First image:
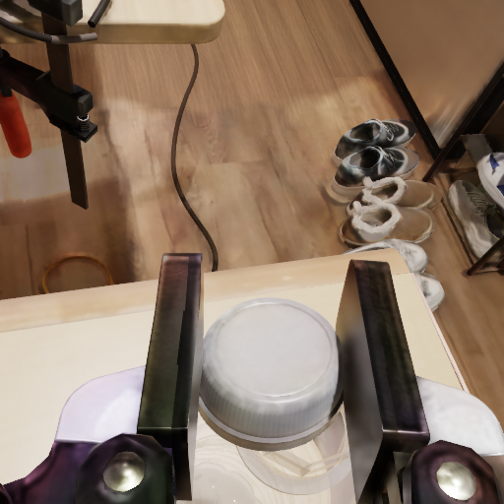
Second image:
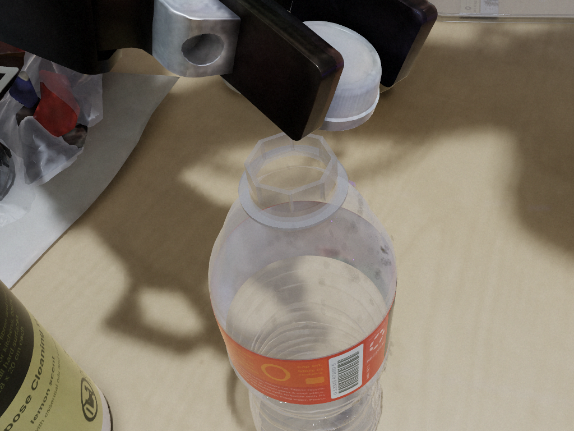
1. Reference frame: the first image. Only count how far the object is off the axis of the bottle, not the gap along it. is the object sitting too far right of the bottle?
no

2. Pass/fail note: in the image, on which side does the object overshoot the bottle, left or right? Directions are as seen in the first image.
Left

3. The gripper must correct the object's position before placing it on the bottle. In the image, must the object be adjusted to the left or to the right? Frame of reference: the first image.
To the right

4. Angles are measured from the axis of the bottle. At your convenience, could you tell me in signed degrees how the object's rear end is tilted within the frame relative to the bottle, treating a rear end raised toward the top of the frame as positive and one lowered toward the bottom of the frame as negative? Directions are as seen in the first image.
+14°

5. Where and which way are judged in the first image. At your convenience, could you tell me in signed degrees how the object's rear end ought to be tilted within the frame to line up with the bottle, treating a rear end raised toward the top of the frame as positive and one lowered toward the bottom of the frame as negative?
-14°

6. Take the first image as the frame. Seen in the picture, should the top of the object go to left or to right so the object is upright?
right

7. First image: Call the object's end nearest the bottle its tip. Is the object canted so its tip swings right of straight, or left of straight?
Right
